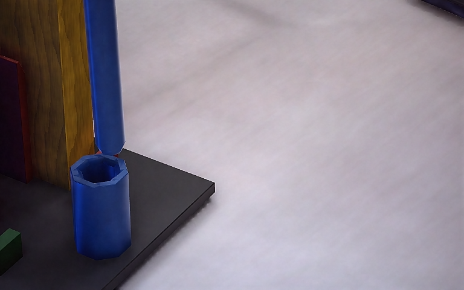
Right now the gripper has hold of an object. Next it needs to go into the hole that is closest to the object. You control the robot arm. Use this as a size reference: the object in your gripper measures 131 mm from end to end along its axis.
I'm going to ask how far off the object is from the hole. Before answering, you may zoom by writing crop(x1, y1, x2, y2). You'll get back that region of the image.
crop(40, 50, 200, 210)
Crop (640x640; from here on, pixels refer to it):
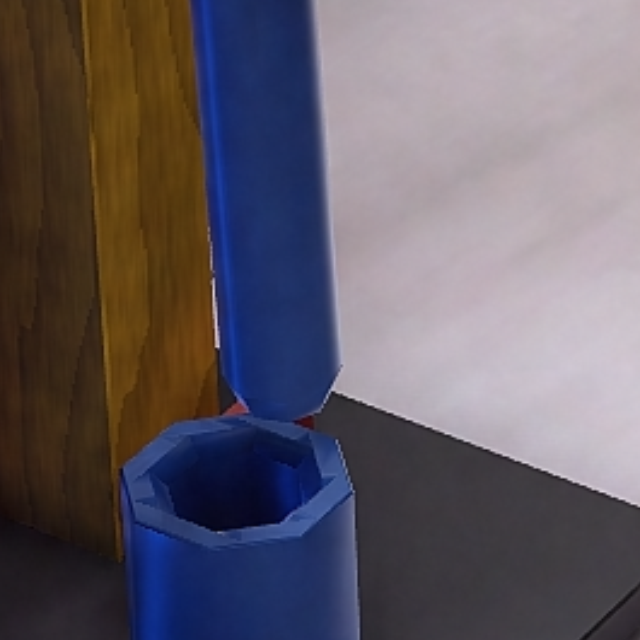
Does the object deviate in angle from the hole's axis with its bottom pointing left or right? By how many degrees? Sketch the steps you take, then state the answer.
Bottom at (285, 398)
30 mm back along its center line: (259, 87)
If it were straight, that would be at (270, 86)
The difference has a component of 10.2 px left
At about 12.87 px/mm, that's 10.2 / 12.87 = 0.8 mm
Its top leans asin(0.8 / 30) = 2° that way, so its bottom points right
Answer: right, 2 degrees
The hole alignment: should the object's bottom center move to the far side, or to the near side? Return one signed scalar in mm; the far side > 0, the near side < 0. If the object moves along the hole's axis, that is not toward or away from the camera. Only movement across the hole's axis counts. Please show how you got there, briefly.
Bottom at (285, 398), hole at (235, 478)
Gap along the axis ≈ 8.9 mm
Pushed straight in, it lands at (289, 487)
Its miss has a component of 11.9 px to the near side
Scale that way ≈ 7.33 px/mm
Offset = 11.9 / 7.33 = 1.6 mm
Answer: 1.6
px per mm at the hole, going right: 12.4
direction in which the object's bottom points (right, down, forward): [0.03, 0.81, 0.59]
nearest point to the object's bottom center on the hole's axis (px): (230, 389)
